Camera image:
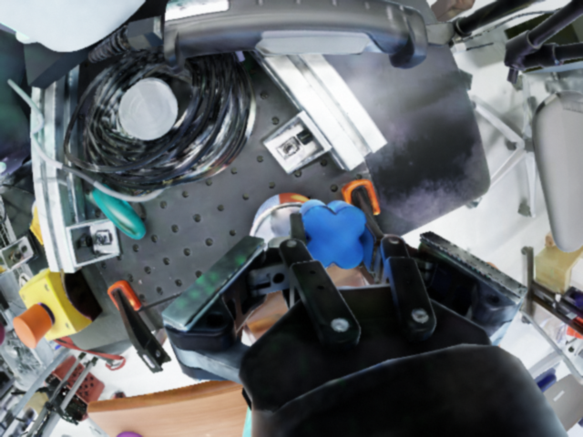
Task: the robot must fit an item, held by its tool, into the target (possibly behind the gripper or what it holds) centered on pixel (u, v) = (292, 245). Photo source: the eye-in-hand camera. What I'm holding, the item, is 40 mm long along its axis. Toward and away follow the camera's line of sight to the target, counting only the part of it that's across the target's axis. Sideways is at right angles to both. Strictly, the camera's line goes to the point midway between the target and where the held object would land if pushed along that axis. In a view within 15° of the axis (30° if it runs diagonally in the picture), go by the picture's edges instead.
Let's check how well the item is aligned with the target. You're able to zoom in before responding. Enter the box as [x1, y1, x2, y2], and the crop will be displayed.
[200, 100, 420, 320]
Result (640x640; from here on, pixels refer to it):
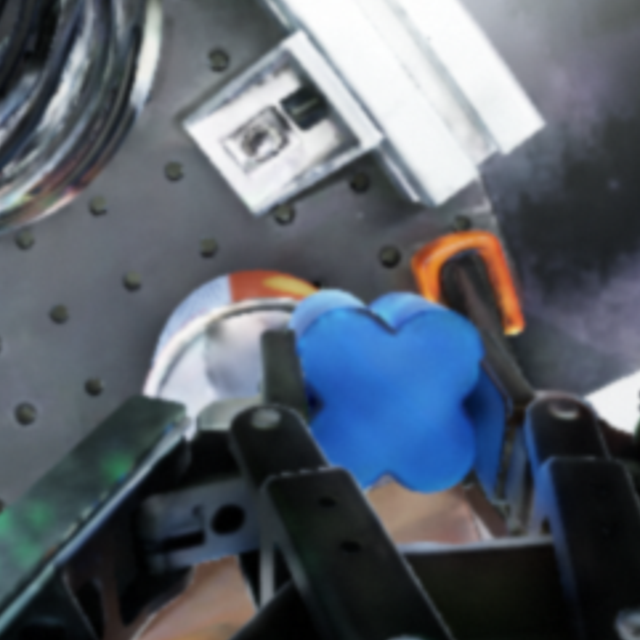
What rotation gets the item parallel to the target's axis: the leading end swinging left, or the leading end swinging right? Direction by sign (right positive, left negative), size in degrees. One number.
-1
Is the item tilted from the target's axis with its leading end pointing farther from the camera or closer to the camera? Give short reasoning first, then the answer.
If it were straight, the item would be seen about 18° from end-on
It's seen about 13° from end-on
Its tail end leans 18 - 13 = 5° closer to the camera, so its leading end points farther from the camera
=> farther
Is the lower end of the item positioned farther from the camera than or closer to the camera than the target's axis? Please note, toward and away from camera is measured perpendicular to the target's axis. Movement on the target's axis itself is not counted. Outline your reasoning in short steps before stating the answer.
Leading end at x=363, y=367, target at x=268, y=424
Gap along the axis ≈ 7.5 mm
Pushed straight in, it lands at x=358, y=359
Its miss has a component of 21.2 px closer to the camera
Scale that way ≈ 3.82 px/mm
Offset = 21.2 / 3.82 = 5.5 mm
=> closer
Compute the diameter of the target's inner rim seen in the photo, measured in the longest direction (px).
228 px
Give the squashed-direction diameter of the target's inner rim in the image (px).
214 px
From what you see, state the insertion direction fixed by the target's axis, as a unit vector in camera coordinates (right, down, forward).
[-0.07, -0.22, 0.97]
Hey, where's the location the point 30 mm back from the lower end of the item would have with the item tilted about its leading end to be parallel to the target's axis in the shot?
x=391, y=403
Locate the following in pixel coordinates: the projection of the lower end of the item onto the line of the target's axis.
x=270, y=434
